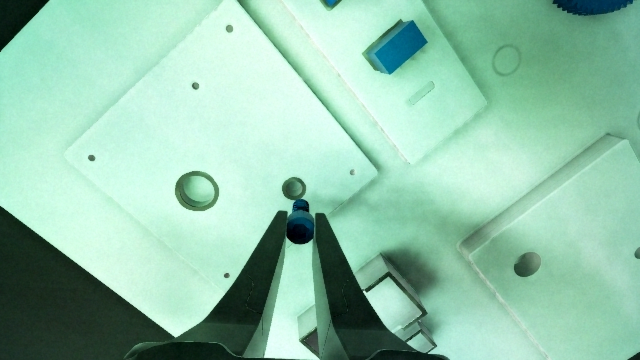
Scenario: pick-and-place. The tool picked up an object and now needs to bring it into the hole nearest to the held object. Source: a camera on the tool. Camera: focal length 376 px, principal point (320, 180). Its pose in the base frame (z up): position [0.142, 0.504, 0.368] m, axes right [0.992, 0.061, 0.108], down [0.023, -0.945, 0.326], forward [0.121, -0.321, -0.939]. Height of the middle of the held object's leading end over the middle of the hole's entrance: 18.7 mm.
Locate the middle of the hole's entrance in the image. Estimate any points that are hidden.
(294, 188)

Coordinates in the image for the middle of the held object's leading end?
(300, 206)

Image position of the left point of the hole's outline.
(285, 190)

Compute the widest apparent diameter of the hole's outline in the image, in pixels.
17

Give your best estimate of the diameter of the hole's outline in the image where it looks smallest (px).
16

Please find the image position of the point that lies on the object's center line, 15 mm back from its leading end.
(300, 218)

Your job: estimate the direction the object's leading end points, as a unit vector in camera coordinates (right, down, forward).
[-0.04, -0.30, 0.95]

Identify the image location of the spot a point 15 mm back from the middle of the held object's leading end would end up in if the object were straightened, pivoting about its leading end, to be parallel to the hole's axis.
(303, 219)

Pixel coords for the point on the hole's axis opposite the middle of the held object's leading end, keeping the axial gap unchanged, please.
(295, 202)

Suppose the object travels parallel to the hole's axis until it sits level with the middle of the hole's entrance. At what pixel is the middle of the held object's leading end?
(298, 192)

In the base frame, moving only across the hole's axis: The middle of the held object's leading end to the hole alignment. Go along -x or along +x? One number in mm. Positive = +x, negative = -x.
-3

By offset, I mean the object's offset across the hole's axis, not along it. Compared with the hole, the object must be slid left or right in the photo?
Left

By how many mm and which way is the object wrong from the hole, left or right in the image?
2 mm right

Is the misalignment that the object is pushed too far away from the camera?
Yes

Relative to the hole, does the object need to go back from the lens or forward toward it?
Forward toward the lens, 2 mm.

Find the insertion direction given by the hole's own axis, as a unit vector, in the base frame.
[0.00, 0.00, -1.00]

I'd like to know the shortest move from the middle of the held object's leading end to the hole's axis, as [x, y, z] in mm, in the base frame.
[-2.5, 1.7, 0.0]

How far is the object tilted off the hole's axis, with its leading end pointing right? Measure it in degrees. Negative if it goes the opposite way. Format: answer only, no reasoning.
4

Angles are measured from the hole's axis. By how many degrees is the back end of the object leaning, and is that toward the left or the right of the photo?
4°, toward the left.

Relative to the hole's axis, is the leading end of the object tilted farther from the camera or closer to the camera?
farther
